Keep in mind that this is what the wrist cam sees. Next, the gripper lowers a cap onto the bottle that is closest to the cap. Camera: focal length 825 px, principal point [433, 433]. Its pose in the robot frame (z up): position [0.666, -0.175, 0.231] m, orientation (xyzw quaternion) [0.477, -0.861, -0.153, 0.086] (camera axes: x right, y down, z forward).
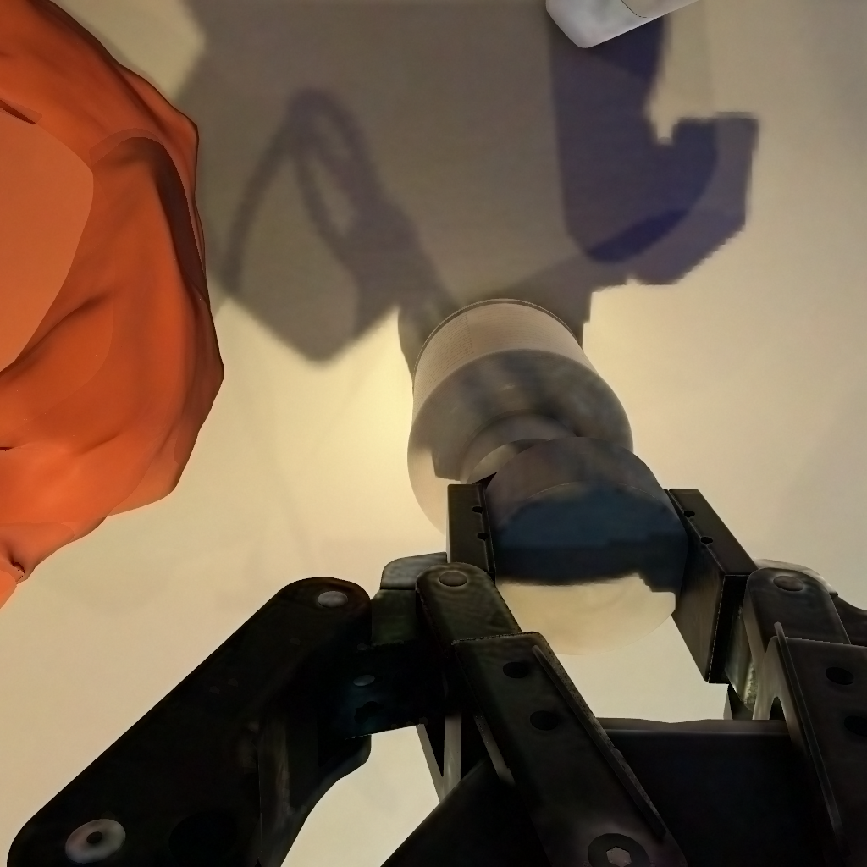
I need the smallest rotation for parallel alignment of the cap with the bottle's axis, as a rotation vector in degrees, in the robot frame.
[4, 5, 0]
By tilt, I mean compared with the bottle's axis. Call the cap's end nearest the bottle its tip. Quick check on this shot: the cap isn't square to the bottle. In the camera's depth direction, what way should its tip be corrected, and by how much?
Away from the camera, 5°
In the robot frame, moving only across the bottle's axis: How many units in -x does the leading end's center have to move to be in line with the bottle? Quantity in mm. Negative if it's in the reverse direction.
-1.4
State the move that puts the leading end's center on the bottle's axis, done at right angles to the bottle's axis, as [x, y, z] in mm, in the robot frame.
[1.4, 6.7, 0.0]
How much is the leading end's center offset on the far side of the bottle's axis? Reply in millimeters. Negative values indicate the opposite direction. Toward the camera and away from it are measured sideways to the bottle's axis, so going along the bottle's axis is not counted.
-0.3
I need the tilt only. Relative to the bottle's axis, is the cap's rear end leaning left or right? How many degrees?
Left, 2°
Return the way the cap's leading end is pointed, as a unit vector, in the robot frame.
[0.08, -0.06, -0.99]
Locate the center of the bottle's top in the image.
[532, 503]
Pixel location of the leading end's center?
[570, 519]
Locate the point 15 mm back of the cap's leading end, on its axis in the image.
[582, 561]
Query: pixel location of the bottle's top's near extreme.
[512, 441]
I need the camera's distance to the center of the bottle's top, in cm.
18.5 cm
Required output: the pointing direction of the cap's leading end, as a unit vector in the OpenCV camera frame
[0.01, -0.44, 0.90]
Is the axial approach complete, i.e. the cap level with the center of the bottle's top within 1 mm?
No
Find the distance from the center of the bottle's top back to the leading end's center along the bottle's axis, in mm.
12.9 mm
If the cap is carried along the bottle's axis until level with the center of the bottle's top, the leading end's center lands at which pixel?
[561, 493]
